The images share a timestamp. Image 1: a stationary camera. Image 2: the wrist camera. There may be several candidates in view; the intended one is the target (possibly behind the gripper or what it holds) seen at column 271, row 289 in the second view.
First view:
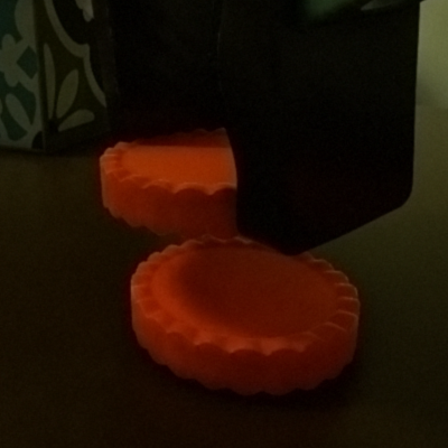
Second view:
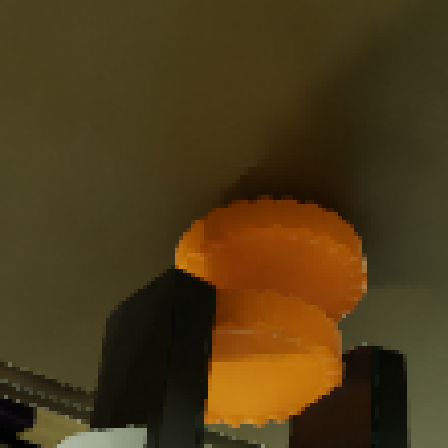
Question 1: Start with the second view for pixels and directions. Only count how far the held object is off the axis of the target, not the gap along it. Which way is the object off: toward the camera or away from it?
Toward the camera, 2 mm.
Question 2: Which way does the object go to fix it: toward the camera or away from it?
Away from the camera, 2 mm.
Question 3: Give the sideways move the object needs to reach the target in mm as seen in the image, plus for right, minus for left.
+5 mm
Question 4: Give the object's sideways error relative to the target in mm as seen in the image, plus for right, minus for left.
-5 mm
